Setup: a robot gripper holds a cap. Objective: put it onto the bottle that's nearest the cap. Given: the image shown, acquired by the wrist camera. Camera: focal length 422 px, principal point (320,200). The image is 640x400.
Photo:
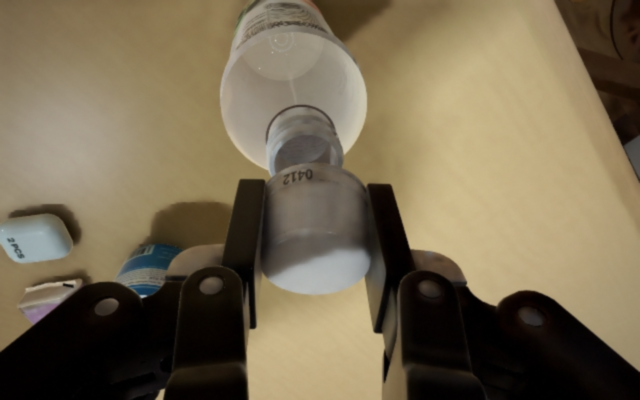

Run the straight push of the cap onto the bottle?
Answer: Not yet. Tilt the cap's back end 7.8 deg right and 12.9 deg toward the camera, pivoting on its leading end. Move the cap 2 mm toward the camera. Then slide it straight on.
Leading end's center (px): (314,202)
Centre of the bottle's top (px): (306,164)
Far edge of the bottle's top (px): (312,195)
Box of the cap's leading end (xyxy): [260, 162, 368, 235]
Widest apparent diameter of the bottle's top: 74 px
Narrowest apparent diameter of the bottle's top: 65 px
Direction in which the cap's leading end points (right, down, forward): [-0.02, -0.73, 0.69]
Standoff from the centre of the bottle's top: 21 mm
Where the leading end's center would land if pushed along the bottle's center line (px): (307,169)
